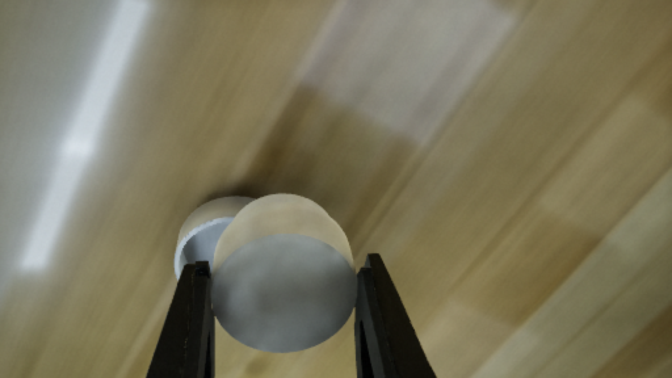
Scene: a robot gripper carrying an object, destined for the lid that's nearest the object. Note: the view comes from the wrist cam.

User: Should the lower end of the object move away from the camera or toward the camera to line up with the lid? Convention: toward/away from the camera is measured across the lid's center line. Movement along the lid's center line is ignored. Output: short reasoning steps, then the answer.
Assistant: Leading end at (282, 242), lid at (235, 266)
Gap along the axis ≈ 5.0 mm
Pushed straight in, it lands at (281, 231)
Its miss has a component of 34.6 px toward the camera
Scale that way ≈ 2.89 px/mm
Offset = 34.6 / 2.89 = 12.0 mm
So: away

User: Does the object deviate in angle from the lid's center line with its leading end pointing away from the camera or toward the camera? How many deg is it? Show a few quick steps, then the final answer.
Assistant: Leading end at (282, 242)
20 mm back along its center line: (284, 287)
If it were straight, that would be at (285, 294)
The difference has a component of 6.9 px toward the camera
At about 3.24 px/mm, that's 6.9 / 3.24 = 2.1 mm
Its tail end leans asin(2.1 / 20) = 6° that way, so its leading end points away from the camera
So: away, 6°
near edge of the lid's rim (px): (234, 220)
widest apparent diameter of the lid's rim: 113 px
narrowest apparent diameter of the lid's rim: 86 px
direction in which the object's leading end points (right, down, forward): [-0.11, -0.43, 0.89]
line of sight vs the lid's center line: 39°
